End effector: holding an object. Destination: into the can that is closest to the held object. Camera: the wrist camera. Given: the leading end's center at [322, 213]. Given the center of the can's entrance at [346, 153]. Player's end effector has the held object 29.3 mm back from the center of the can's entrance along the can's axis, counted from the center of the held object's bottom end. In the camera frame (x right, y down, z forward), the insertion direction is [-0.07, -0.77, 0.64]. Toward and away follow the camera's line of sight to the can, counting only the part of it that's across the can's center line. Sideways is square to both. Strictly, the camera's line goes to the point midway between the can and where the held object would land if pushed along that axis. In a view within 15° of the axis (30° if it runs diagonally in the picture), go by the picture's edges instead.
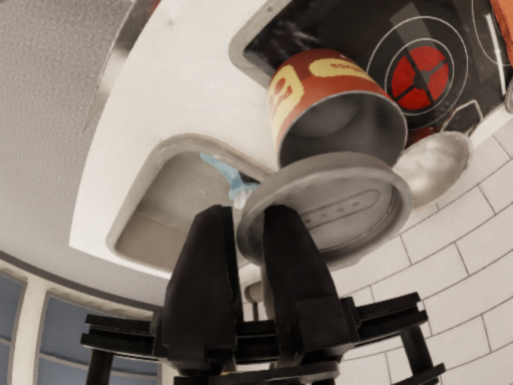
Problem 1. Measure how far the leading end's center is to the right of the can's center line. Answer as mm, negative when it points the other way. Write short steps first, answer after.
Leading end at [322, 213], can at [346, 153]
Gap along the axis ≈ 29.3 mm
Pushed straight in, it lands at [307, 160]
Its miss has a component of 38.9 px left
Scale that way ≈ 2.15 px/mm
Offset = 38.9 / 2.15 = 18.1 mm
Answer: -18.1
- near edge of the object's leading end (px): [294, 160]
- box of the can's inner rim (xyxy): [279, 93, 405, 196]
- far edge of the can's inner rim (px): [356, 190]
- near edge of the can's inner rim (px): [328, 98]
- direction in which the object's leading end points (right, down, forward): [-0.08, -0.75, 0.65]
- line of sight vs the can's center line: 47 degrees
